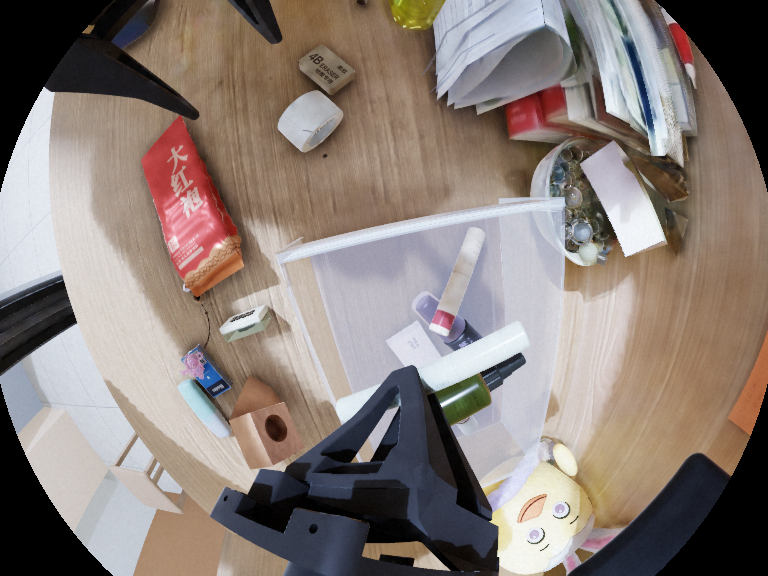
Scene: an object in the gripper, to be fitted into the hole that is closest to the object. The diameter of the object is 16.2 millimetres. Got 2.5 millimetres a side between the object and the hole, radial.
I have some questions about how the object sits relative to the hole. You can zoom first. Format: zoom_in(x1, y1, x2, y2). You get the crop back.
zoom_in(230, 330, 390, 490)
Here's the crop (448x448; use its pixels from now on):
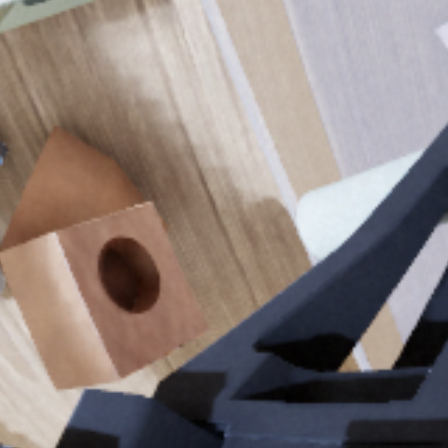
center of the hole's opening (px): (130, 274)
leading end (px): (320, 226)
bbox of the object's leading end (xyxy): [295, 191, 344, 262]
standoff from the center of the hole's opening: 62.6 mm
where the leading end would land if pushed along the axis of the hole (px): (135, 288)
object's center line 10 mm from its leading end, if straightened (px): (357, 213)

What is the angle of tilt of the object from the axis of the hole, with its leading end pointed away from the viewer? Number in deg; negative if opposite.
4

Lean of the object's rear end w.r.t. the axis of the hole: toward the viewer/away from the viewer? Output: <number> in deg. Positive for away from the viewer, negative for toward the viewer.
-4

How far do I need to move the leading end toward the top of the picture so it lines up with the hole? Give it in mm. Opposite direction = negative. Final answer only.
3.9

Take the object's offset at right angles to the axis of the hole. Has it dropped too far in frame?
Yes
